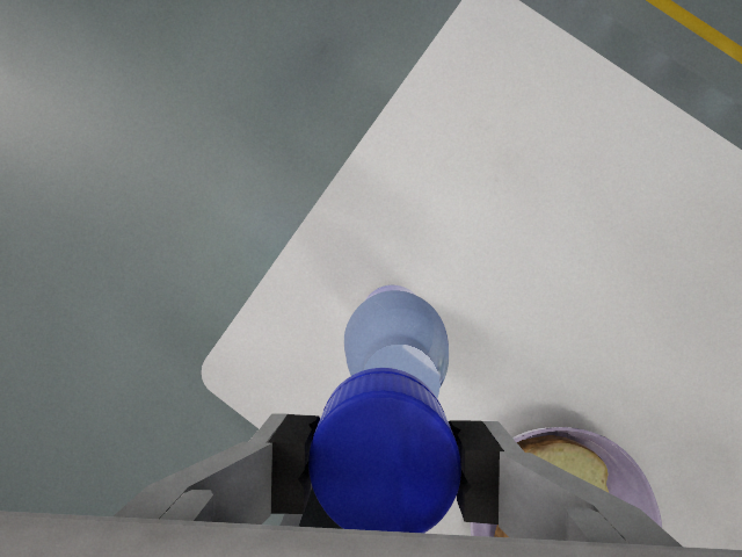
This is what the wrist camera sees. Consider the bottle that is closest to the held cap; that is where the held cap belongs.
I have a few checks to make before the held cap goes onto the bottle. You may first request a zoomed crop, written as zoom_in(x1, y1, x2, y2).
zoom_in(250, 287, 520, 557)
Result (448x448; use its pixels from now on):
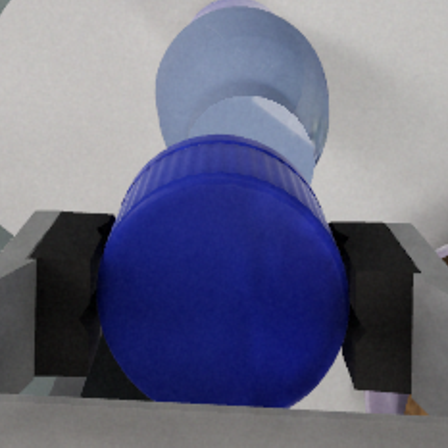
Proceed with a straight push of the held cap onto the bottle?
Not yet. Shift the held cap 7.7 mm right and 1.6 mm toward the camera. Then guide it straight on.
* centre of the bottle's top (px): (249, 159)
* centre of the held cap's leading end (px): (220, 236)
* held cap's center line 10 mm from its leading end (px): (220, 269)
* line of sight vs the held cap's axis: 29 deg
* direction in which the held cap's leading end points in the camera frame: [0.05, 0.01, 1.00]
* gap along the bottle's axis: 32.6 mm
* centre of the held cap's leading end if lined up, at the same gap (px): (259, 226)
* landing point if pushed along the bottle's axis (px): (221, 166)
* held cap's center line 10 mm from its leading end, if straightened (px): (220, 270)
